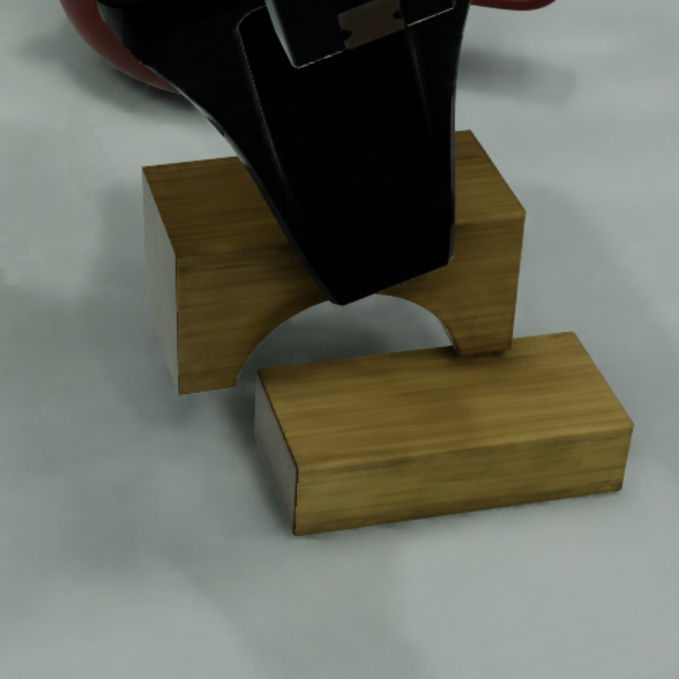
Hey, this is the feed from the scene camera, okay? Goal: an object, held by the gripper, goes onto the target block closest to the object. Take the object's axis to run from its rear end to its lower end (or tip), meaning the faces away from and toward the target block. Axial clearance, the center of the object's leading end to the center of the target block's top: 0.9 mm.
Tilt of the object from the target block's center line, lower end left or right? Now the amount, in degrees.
right, 1 deg
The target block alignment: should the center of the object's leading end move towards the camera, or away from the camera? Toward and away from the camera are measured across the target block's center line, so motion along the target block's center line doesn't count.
towards
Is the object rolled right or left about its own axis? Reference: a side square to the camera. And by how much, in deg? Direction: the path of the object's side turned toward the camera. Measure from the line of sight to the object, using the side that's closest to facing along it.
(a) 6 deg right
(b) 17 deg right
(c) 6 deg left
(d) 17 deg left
b
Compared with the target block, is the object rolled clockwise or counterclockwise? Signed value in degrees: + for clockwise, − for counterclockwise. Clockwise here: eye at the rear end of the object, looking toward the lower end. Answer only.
0
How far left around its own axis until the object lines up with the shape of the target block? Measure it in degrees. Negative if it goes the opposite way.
0
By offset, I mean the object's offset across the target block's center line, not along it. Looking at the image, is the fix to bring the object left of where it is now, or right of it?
The fix is to bring it right.
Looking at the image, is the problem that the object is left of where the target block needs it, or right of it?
It's left of it.
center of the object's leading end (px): x=326, y=325
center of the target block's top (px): x=443, y=395
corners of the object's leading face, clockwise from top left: x=145, y=300, x=458, y=260, x=512, y=350, x=179, y=397
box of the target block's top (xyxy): [253, 327, 638, 470]
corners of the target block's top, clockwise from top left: x=253, y=366, x=575, y=327, x=638, y=424, x=296, y=470
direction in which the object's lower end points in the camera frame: [-0.02, 0.80, 0.60]
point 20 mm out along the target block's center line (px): x=455, y=295
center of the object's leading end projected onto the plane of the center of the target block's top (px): x=325, y=329
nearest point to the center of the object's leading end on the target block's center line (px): x=444, y=390
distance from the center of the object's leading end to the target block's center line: 26.4 mm
